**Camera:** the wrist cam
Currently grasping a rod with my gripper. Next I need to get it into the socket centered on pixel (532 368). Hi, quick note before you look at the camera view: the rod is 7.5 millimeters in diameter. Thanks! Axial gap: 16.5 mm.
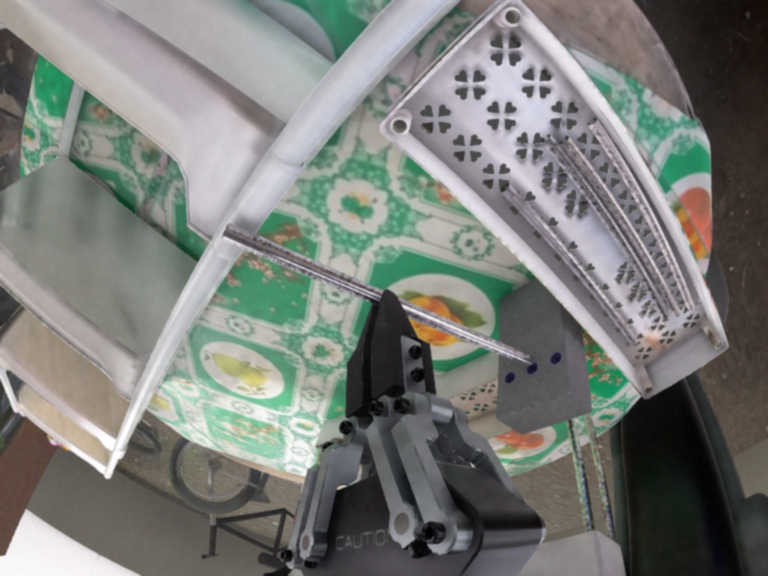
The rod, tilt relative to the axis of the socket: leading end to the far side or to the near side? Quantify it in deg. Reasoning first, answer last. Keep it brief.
If it were straight, the rod would be seen about 47° from end-on
It's seen about 36° from end-on
Its rear end leans 47 - 36 = 11° to the near side, so its leading end points to the far side
=> far side, 11°
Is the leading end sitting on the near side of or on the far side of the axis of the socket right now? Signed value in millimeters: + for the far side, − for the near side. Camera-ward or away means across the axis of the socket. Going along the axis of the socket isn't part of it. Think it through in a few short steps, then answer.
Leading end at (529, 360), socket at (532, 368)
Gap along the axis ≈ 16.5 mm
Pushed straight in, it lands at (542, 371)
Its miss has a component of 9.3 px to the near side
Scale that way ≈ 0.98 px/mm
Offset = 9.3 / 0.98 = 9.5 mm
=> -9.5
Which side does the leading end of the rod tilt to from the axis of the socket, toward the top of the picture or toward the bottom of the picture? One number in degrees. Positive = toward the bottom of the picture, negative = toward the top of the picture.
-10
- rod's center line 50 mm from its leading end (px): (482, 341)
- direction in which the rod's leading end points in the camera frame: [0.79, 0.35, 0.49]
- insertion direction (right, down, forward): [0.76, 0.56, 0.33]
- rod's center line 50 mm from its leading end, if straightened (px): (482, 321)
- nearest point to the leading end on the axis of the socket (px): (519, 357)
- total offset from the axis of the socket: 10.0 mm
